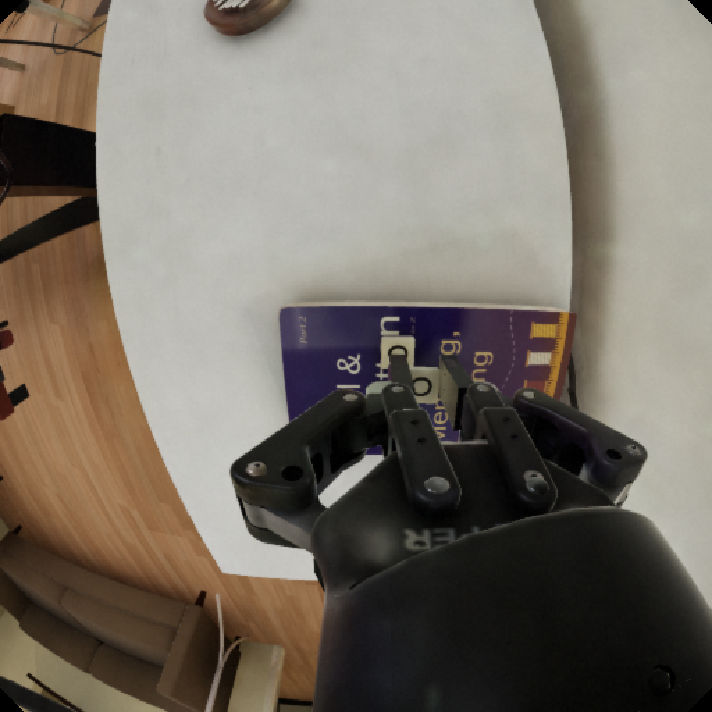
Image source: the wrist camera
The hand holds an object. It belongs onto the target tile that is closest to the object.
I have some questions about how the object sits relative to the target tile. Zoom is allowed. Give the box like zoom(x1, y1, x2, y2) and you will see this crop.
zoom(350, 300, 490, 440)
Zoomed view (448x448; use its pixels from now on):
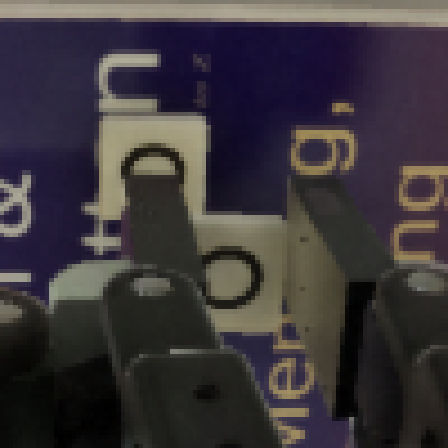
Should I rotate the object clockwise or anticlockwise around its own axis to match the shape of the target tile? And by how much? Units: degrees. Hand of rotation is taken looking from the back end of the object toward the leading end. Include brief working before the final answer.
Across its leading end, its midline runs from (165, 268) to (280, 270)
Matched to the target tile, that would run from (165, 269) to (280, 269)
So it's rolled about 1° clockwise
So: 1 degree anticlockwise
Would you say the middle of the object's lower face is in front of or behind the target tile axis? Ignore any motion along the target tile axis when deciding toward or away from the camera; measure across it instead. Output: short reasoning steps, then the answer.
Leading end at (223, 269), target tile at (153, 172)
Gap along the axis ≈ 22.7 mm
Pushed straight on, it lands at (204, 216)
Its miss has a component of 57.9 px away from the viewer
Scale that way ≈ 5.11 px/mm
Offset = 57.9 / 5.11 = 11.3 mm
So: Behind
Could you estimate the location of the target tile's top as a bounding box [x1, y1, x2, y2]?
[98, 120, 209, 222]
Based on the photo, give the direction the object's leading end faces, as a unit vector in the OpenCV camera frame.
[0.03, -0.27, 0.96]
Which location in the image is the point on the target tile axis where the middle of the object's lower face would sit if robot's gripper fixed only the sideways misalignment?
(166, 221)
